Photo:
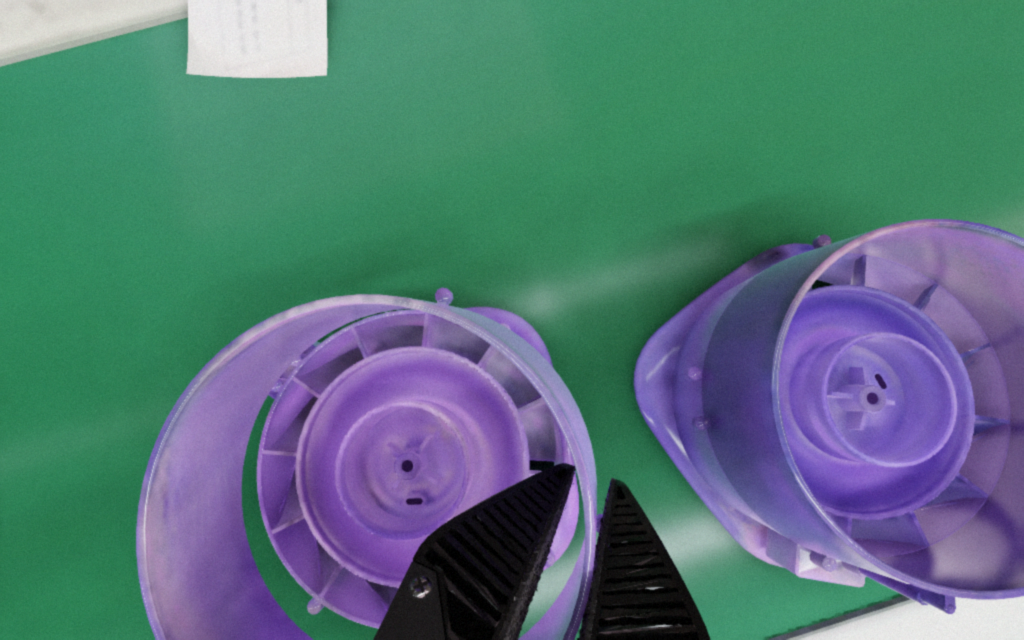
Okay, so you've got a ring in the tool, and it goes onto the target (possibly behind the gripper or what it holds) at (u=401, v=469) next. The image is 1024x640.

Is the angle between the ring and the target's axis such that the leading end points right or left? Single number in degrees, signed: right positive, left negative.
+4
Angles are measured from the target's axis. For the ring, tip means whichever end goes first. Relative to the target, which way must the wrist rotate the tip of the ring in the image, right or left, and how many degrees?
Left, 4 degrees
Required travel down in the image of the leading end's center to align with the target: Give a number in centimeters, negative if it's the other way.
-0.33
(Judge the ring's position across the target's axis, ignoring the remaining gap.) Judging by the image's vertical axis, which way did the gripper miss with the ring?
Down
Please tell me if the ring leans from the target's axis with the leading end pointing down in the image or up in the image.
Up
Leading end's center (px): (411, 484)
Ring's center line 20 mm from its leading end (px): (393, 498)
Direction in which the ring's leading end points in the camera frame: [0.07, 0.10, 0.99]
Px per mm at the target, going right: 2.7
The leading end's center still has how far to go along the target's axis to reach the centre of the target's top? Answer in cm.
Can't tell exactly from nearly end-on: about 0.00 to 1.70 cm. A look from the side would settle it.
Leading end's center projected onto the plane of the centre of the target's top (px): (418, 478)
